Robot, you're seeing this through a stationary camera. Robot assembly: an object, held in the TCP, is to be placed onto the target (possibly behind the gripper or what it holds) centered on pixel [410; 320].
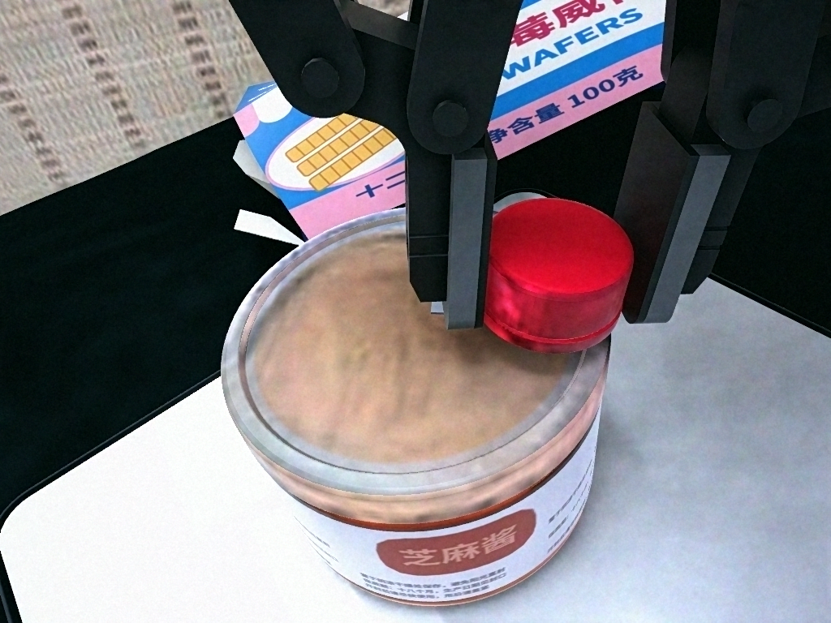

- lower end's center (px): (545, 298)
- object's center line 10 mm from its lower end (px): (553, 261)
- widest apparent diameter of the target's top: 395 px
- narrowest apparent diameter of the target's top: 288 px
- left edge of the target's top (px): (224, 339)
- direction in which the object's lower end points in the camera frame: [0.00, 0.71, 0.71]
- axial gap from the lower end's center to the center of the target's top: 6.6 mm
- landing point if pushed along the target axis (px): (545, 319)
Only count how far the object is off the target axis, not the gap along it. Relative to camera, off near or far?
Near
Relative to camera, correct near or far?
Far
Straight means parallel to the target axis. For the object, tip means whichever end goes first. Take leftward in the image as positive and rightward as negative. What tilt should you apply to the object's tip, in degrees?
-8°
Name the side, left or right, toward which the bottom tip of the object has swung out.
left
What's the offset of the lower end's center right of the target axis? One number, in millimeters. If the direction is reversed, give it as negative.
29.2
